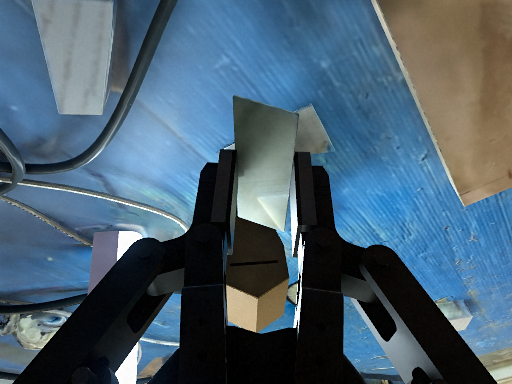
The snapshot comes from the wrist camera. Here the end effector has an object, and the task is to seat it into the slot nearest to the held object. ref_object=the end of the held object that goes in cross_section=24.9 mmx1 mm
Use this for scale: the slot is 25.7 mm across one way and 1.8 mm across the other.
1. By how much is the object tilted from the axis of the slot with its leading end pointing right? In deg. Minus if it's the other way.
0
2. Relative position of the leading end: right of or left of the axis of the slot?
right
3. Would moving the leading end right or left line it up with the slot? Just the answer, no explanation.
left
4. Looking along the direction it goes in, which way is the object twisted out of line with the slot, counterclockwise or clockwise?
It's twisted 29° clockwise out of line.
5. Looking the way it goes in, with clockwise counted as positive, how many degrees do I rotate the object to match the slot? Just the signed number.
-29
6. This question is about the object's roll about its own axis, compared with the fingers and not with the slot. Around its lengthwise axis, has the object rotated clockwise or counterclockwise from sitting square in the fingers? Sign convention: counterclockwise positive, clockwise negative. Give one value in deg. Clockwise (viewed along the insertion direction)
-22
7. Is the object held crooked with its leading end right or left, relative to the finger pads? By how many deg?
0 degrees
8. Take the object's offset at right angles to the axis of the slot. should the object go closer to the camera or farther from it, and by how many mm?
closer to the camera, 2.5 mm
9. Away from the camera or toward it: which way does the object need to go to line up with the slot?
toward
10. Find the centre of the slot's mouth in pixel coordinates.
[253, 263]
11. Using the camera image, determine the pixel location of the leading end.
[260, 224]
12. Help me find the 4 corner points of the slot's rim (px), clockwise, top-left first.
[229, 263], [277, 260], [278, 262], [229, 266]
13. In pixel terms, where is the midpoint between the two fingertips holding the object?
[264, 177]
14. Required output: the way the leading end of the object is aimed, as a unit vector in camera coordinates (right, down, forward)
[-0.01, 0.66, 0.75]
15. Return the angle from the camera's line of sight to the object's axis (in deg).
37
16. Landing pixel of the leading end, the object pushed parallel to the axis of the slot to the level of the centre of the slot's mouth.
[259, 259]
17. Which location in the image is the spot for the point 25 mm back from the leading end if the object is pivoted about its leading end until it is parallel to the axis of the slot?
[262, 189]
